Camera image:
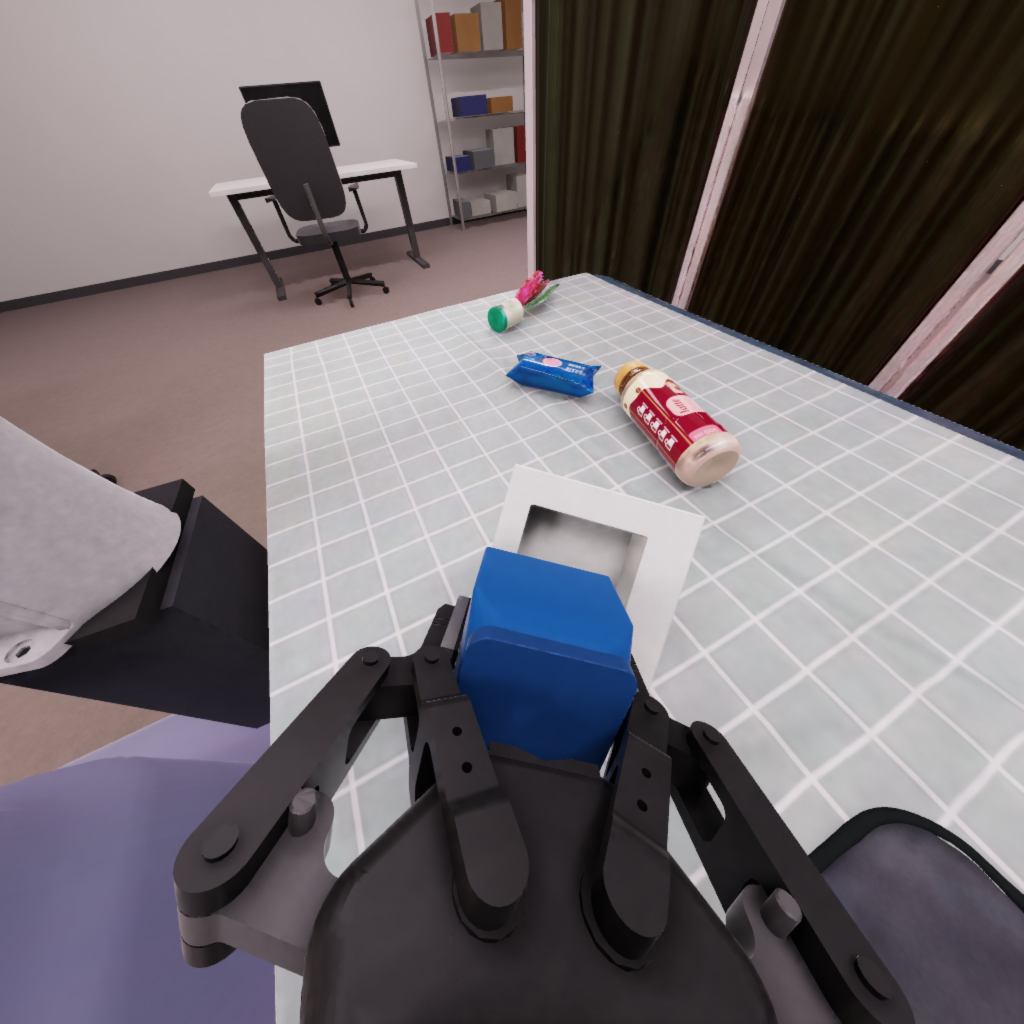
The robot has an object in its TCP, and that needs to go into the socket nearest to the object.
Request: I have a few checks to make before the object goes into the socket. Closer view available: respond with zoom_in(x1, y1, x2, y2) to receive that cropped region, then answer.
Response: zoom_in(340, 490, 790, 940)
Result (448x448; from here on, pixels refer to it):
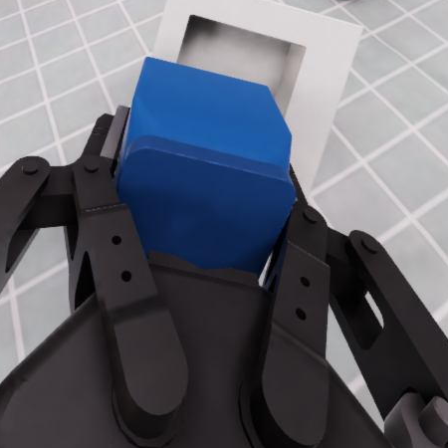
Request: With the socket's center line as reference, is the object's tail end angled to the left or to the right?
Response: left
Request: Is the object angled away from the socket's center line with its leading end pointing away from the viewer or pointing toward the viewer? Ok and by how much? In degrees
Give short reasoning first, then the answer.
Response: If it were straight, the object would be seen about 21° from end-on
It's seen about 34° from end-on
Its tail end leans 34 - 21 = 13° away from the viewer, so its leading end points toward the viewer
Answer: toward, 13°
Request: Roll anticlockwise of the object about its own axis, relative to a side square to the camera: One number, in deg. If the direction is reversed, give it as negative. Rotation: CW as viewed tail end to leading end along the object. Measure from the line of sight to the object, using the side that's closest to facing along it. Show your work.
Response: Across its leading end, its midline runs from (132, 109) to (249, 138)
Square to the camera, that would run from (131, 124) to (252, 123)
So it's rolled about 16° clockwise
Answer: -16
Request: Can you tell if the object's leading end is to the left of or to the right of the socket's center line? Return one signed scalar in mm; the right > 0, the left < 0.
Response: -25.5
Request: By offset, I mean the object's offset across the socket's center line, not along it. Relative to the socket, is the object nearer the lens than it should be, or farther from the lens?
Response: Farther
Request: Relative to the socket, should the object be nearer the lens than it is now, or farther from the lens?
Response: Nearer
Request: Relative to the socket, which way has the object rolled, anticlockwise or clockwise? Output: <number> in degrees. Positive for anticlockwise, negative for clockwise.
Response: 1
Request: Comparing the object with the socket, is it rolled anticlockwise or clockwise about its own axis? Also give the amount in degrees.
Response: anticlockwise, 1°
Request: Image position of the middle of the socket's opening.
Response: (231, 87)
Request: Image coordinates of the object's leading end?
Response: (191, 124)
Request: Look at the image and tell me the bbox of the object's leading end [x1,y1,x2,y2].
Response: [120, 55, 269, 184]
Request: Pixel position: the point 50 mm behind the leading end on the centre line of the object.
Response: (193, 204)
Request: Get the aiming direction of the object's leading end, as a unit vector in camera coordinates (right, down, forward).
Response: [0.04, -0.30, 0.95]
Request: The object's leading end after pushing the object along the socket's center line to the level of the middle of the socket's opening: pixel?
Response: (190, 116)
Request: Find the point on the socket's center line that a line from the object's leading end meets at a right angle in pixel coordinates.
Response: (234, 93)
